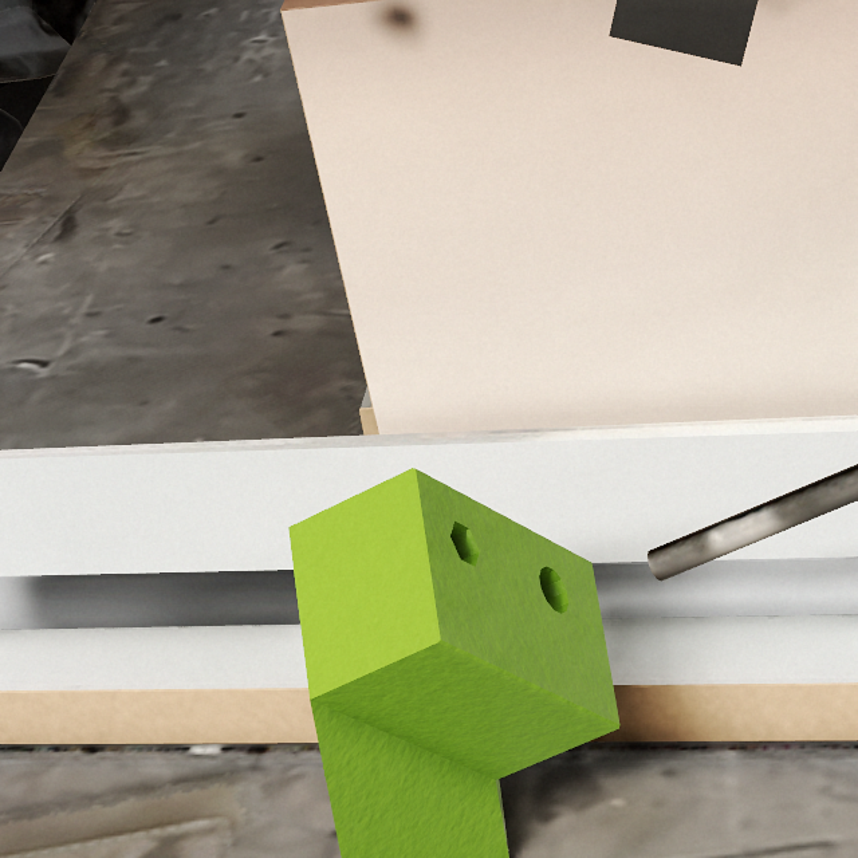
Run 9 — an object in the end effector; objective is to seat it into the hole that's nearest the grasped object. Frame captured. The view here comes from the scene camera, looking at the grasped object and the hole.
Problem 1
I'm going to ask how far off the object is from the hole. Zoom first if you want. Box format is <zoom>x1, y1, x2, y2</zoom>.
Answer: <zoom>440, 420, 770, 750</zoom>
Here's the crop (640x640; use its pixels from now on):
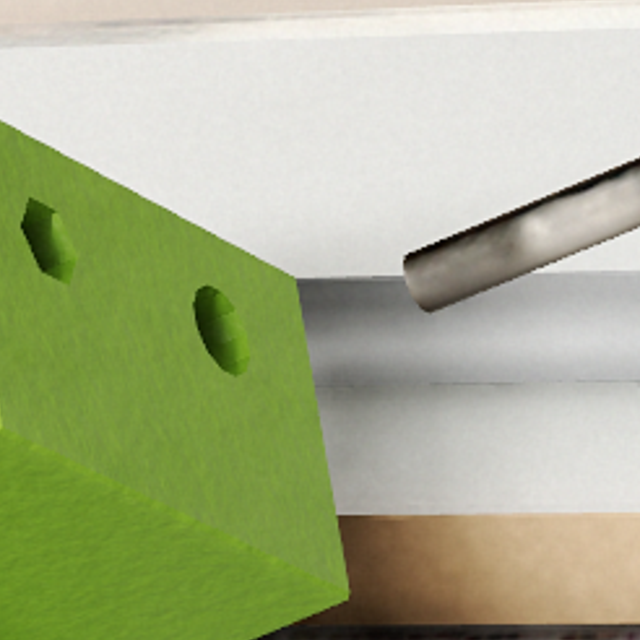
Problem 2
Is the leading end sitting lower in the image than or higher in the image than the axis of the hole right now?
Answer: lower
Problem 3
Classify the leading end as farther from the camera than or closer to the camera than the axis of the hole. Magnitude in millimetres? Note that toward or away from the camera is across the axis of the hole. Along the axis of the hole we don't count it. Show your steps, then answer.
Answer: Leading end at [420, 283], hole at [221, 330]
Gap along the axis ≈ 21.1 mm
Pushed straight in, it lands at [257, 354]
Its miss has a component of 22.9 px farther from the camera
Scale that way ≈ 4.27 px/mm
Offset = 22.9 / 4.27 = 5.4 mm
Answer: farther, 5.4 mm
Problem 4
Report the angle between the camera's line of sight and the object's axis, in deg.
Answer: 66°
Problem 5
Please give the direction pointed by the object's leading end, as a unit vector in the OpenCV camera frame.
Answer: [-0.81, 0.37, 0.45]
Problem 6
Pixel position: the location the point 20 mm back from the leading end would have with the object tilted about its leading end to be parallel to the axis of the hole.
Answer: [578, 212]
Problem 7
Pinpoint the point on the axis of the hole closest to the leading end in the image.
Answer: [384, 257]
